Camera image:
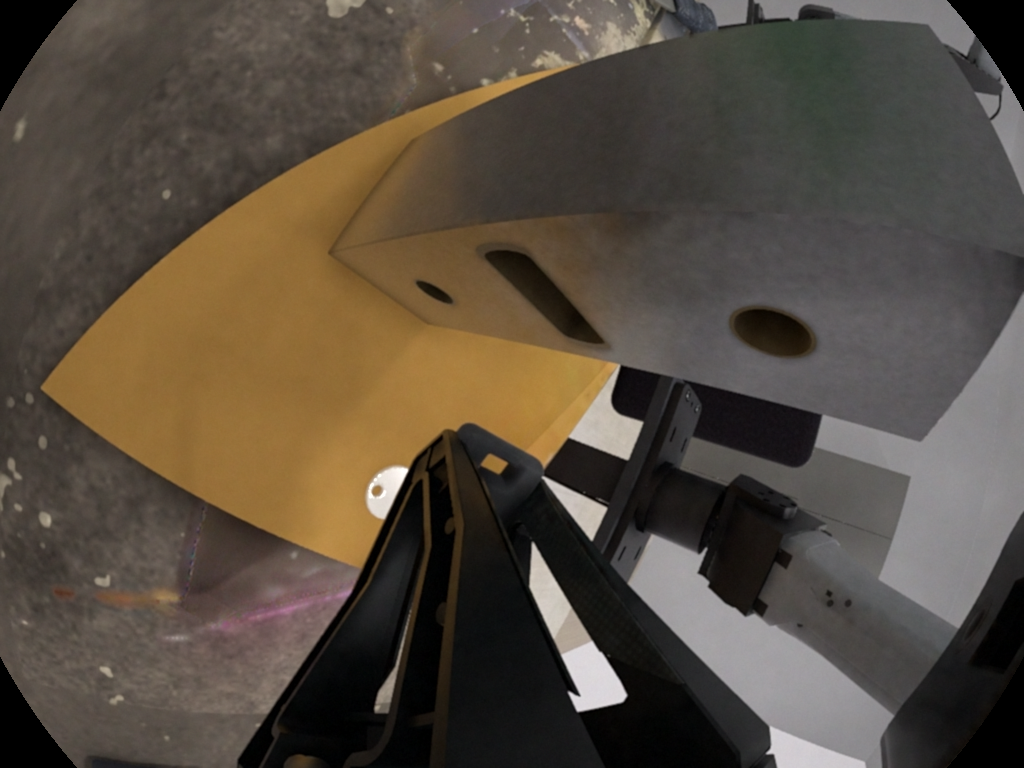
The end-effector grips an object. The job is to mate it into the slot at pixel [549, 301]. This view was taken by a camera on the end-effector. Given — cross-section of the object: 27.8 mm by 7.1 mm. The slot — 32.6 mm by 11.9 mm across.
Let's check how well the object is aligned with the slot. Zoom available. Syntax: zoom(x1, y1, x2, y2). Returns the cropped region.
zoom(310, 150, 750, 590)
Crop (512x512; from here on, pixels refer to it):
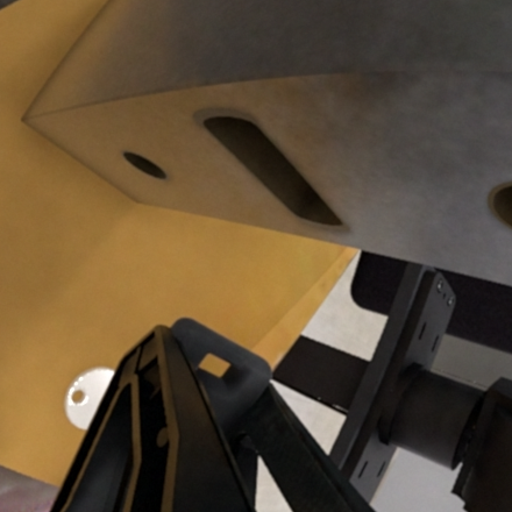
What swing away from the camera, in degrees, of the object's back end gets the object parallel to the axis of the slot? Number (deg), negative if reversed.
-14
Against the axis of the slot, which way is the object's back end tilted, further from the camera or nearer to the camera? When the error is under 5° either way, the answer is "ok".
further
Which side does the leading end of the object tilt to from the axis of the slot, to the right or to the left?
right
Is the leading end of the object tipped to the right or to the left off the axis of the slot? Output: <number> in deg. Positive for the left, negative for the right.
-10
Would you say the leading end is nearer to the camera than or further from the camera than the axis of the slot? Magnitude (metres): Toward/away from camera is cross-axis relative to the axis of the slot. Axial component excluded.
further, 0.0173 m
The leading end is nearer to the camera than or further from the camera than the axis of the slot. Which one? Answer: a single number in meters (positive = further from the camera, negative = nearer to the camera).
+0.0173
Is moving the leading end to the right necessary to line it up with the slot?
no
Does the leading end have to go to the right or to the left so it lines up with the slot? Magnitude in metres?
left, 0.0059 m
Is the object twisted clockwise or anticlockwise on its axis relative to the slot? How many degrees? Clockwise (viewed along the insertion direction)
anticlockwise, 14°
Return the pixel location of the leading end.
(232, 341)
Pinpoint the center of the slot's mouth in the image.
(278, 176)
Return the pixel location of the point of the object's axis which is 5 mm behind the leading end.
(217, 361)
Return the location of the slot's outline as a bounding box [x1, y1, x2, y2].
[194, 114, 348, 229]
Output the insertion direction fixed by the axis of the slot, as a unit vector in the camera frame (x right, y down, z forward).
[0.44, -0.88, 0.15]
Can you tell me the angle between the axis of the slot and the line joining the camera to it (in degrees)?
68°
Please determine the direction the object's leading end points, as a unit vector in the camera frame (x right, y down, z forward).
[0.59, -0.80, -0.09]
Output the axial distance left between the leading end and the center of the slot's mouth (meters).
0.0275 m
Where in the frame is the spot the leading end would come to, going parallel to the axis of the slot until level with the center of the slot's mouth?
(293, 219)
